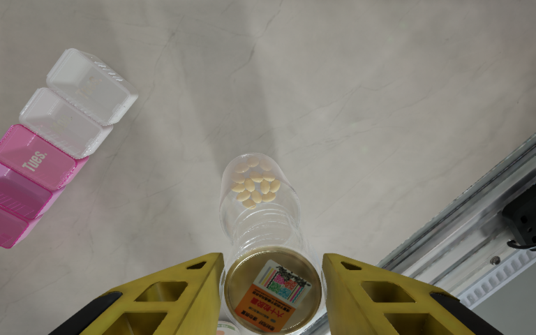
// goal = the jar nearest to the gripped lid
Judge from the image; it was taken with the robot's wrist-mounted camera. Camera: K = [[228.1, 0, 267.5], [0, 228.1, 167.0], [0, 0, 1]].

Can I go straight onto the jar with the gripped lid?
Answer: Not yet. Swing the gripped lid's back end 9 deg to the right and 12 deg further from the camera, pivoting on its leading end. Then guide it straight on.

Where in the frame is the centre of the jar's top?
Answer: (269, 249)

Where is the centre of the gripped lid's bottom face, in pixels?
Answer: (273, 268)

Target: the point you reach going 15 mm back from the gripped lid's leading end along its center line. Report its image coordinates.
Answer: (272, 293)

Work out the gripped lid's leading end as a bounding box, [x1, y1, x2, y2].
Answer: [227, 224, 319, 310]

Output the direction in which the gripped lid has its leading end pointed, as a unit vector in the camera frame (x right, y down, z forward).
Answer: [0.04, -0.13, 0.99]

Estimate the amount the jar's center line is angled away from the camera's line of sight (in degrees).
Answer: 38 deg

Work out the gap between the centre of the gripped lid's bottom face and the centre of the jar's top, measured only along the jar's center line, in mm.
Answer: 12.3 mm

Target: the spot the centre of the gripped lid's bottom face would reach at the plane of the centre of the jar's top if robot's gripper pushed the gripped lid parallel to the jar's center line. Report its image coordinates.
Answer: (268, 250)
